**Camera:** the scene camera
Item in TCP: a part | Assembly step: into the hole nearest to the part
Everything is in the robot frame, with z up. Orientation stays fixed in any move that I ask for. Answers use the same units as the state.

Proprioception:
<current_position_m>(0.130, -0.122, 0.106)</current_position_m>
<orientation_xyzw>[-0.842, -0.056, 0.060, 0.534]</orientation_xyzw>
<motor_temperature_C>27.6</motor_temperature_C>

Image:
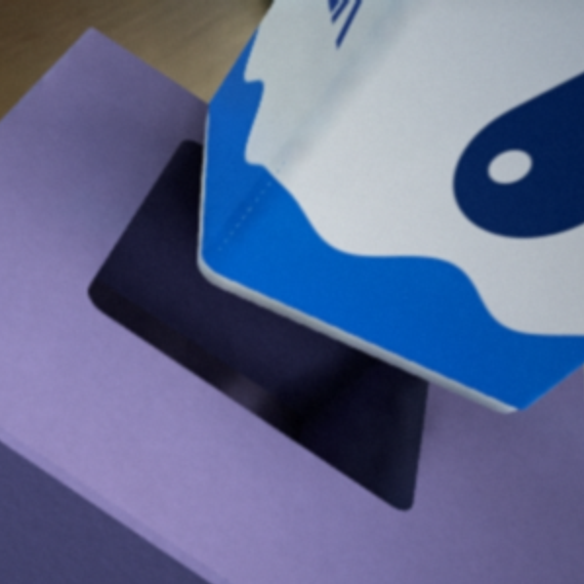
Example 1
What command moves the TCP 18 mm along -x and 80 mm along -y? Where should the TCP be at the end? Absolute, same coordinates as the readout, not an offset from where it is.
(0.112, -0.202, 0.106)

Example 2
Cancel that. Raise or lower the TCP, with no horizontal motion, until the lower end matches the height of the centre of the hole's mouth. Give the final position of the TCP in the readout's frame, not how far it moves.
(0.130, -0.122, 0.100)

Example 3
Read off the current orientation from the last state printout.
[-0.842, -0.056, 0.060, 0.534]
